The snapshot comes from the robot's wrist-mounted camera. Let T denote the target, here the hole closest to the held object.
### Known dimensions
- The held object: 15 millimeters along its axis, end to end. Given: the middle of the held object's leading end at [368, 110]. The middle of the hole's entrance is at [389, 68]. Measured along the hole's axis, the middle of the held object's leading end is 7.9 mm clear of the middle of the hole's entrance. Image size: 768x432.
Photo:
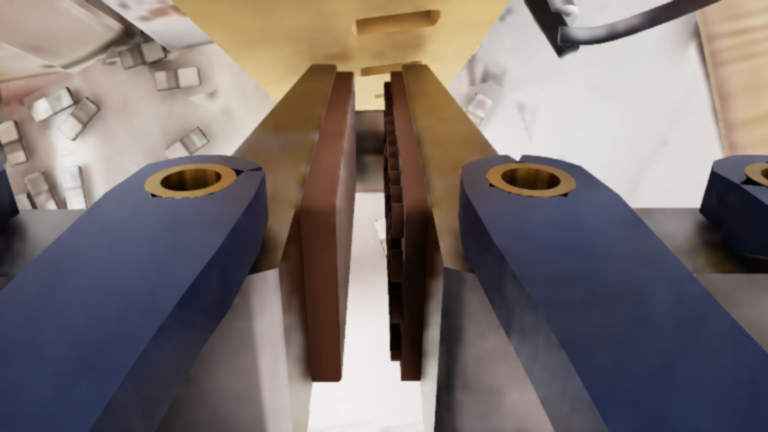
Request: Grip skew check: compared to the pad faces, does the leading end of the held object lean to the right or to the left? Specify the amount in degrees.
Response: left, 1 degree
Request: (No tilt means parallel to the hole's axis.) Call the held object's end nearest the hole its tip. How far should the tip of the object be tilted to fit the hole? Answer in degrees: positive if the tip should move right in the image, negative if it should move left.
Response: -6°
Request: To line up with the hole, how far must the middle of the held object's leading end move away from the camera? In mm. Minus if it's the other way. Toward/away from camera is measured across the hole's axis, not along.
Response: +4
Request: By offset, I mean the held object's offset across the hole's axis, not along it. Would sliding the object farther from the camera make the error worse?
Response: No
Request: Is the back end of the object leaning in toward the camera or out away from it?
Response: toward
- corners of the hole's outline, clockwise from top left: [357, 68], [423, 59], [420, 69], [358, 77]
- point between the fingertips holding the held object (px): [369, 131]
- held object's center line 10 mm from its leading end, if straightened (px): [375, 164]
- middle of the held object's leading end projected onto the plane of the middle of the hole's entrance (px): [362, 68]
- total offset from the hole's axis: 6 mm
